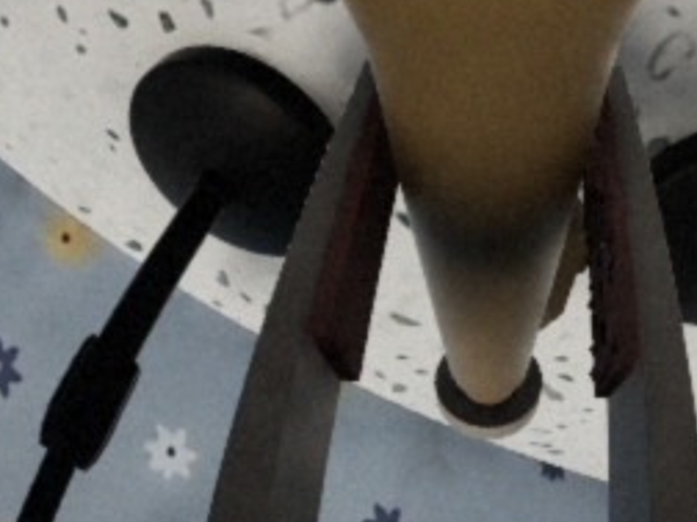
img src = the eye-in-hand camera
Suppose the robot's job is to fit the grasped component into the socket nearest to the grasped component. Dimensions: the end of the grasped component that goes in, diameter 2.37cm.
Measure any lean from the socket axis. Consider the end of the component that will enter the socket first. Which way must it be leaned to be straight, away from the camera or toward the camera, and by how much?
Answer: Toward the camera, 8°
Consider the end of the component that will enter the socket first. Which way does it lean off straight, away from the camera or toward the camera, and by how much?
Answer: Away from the camera, 8°
